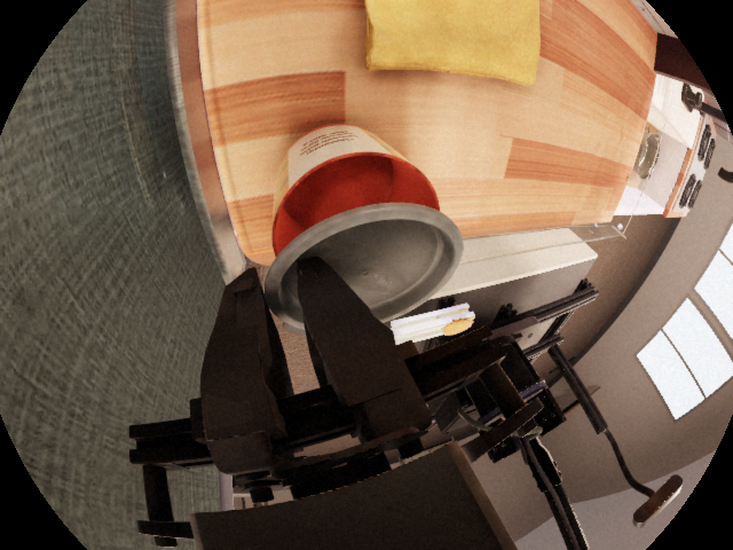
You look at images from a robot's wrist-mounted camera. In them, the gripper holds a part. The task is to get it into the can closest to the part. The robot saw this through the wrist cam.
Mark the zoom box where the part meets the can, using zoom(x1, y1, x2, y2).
zoom(210, 40, 530, 360)
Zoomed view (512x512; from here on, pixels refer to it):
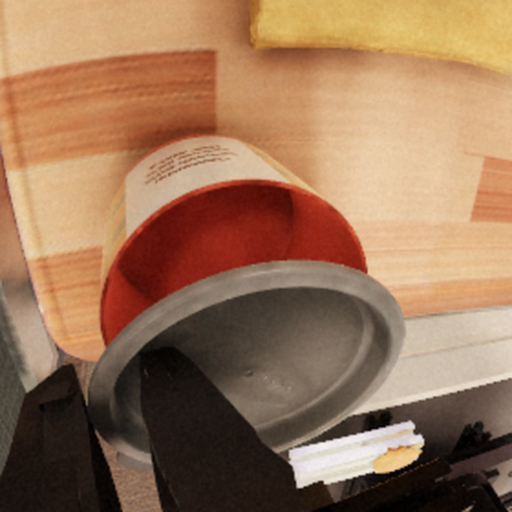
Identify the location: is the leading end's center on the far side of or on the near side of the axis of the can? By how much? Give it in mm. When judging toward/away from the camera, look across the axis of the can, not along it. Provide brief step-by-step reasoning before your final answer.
Leading end at [247, 368], can at [242, 316]
Gap along the axis ≈ 12.9 mm
Pushed straight in, it lands at [233, 333]
Its miss has a component of 12.2 px to the far side
Scale that way ≈ 3.46 px/mm
Offset = 12.2 / 3.46 = 3.5 mm
Answer: far side, 3.5 mm
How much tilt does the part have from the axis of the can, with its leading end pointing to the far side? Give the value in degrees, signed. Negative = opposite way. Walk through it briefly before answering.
If it were straight, the part would be seen about 43° from end-on
It's seen about 57° from end-on
Its rear end leans 57 - 43 = 14° to the far side, so its leading end points to the near side
Answer: -14
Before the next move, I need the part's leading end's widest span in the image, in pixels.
265 px
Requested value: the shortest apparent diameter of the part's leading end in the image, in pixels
154 px
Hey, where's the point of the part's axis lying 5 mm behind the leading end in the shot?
[254, 388]
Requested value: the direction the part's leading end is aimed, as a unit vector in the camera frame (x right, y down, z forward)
[-0.27, -0.80, 0.54]
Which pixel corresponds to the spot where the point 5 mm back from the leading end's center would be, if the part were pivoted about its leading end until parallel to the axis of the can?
[253, 384]
